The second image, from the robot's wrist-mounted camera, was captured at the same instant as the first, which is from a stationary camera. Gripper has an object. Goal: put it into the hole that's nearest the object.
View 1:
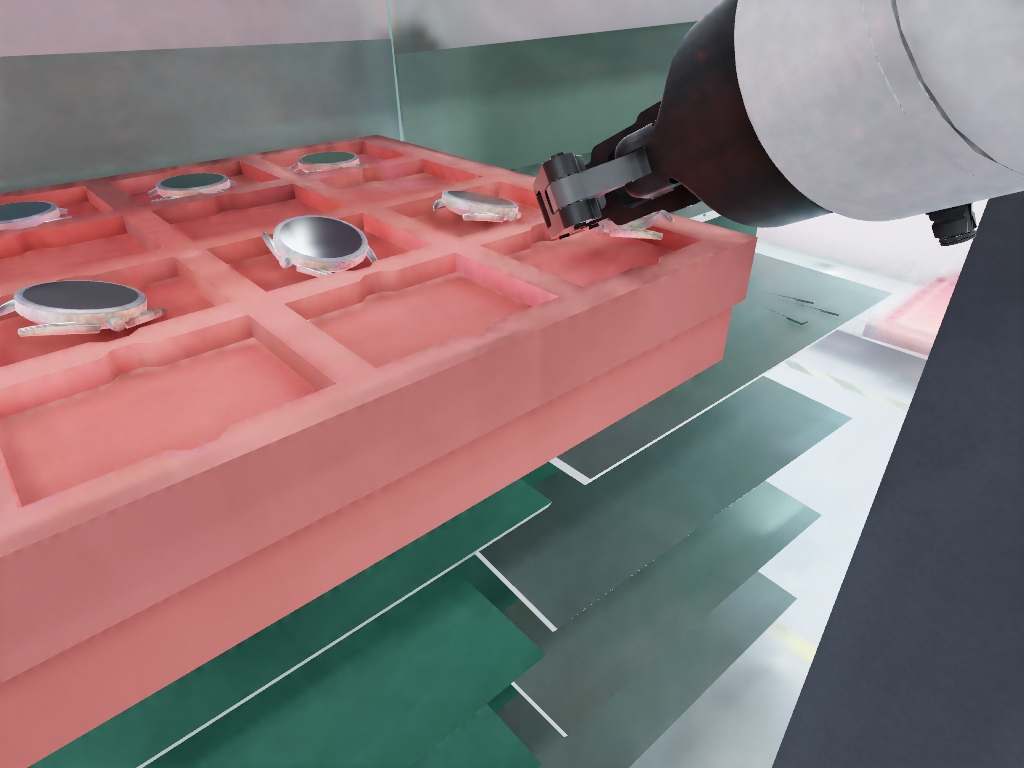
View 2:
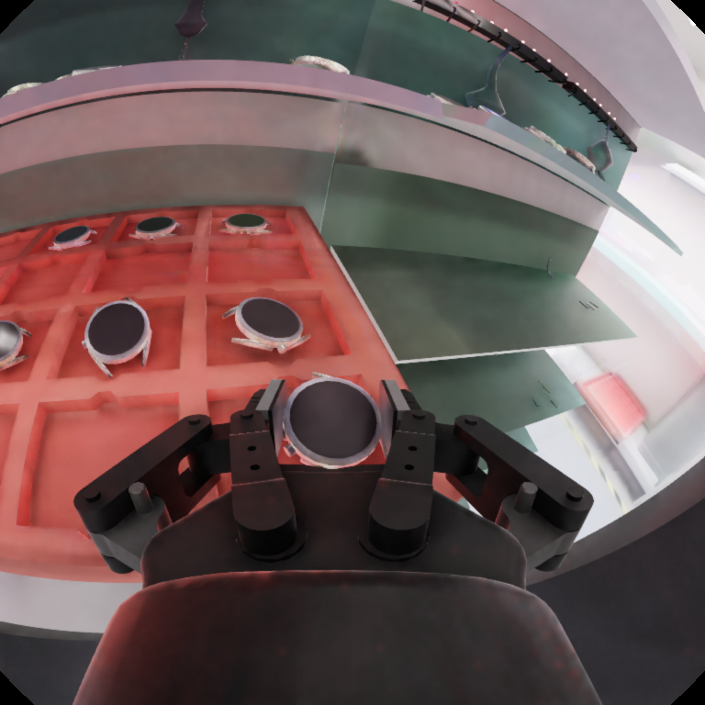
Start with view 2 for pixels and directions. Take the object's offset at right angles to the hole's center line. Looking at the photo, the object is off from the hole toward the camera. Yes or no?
No
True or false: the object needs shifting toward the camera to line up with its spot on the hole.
True
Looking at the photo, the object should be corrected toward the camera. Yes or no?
Yes
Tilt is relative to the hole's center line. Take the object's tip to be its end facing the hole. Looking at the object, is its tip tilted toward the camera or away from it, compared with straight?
away
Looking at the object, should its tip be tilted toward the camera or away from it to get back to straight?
toward
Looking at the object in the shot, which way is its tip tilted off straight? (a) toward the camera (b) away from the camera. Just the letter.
b
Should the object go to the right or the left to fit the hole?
It should go to the left.
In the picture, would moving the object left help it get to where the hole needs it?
Yes
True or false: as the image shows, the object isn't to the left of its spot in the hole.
True
